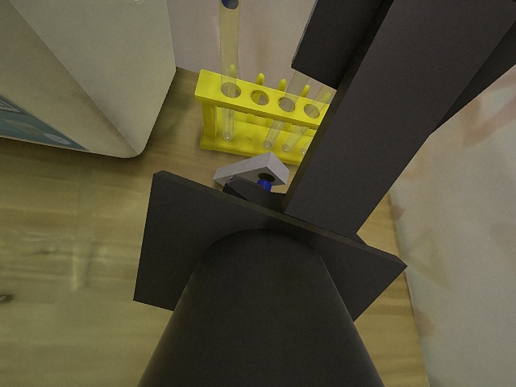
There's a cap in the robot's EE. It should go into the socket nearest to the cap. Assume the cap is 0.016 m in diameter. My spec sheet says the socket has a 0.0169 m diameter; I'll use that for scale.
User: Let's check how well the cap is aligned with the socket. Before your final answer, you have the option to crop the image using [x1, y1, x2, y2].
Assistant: [210, 140, 310, 240]
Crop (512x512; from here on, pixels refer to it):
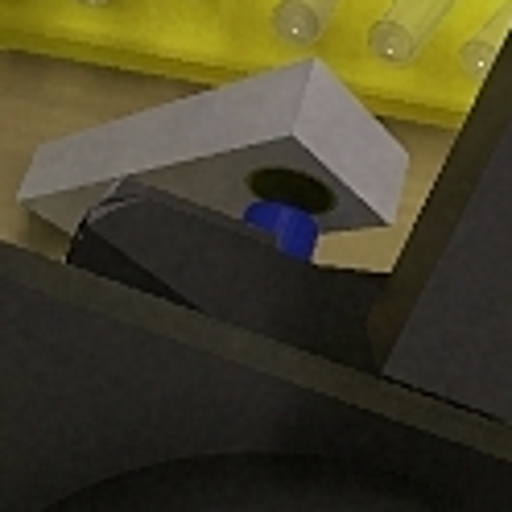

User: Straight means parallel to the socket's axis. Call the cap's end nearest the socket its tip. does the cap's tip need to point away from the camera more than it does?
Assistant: yes
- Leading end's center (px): (282, 218)
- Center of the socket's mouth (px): (290, 192)
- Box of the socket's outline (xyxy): [249, 168, 332, 213]
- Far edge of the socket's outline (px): (285, 210)
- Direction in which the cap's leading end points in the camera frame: [0.27, -0.92, 0.28]
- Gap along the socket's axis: 4.0 mm
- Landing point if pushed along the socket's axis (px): (287, 201)
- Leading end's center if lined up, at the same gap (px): (285, 209)
